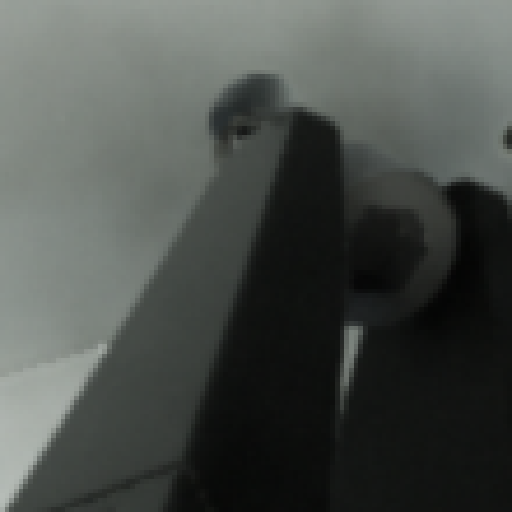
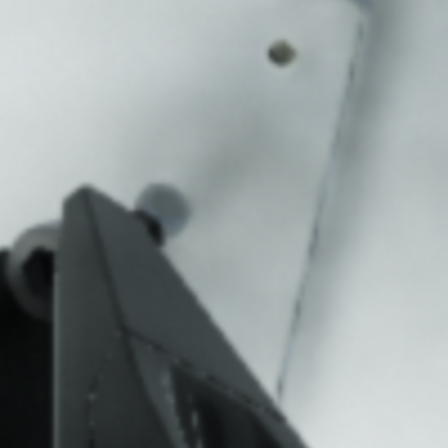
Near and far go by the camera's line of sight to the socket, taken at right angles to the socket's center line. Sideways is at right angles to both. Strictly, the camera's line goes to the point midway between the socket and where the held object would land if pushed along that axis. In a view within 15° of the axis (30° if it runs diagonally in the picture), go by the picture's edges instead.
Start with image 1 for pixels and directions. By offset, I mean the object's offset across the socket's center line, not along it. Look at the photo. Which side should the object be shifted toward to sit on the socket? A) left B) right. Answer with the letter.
B
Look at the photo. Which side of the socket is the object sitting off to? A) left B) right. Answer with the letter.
A
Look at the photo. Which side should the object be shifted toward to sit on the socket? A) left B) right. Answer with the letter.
B
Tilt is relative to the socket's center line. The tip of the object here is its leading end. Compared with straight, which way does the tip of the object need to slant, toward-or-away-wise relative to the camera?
Toward the camera
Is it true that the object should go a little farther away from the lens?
Yes
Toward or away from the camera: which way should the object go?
Away from the camera
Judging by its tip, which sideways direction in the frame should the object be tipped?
Right
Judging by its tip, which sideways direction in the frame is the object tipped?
Left
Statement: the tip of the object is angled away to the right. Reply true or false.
false
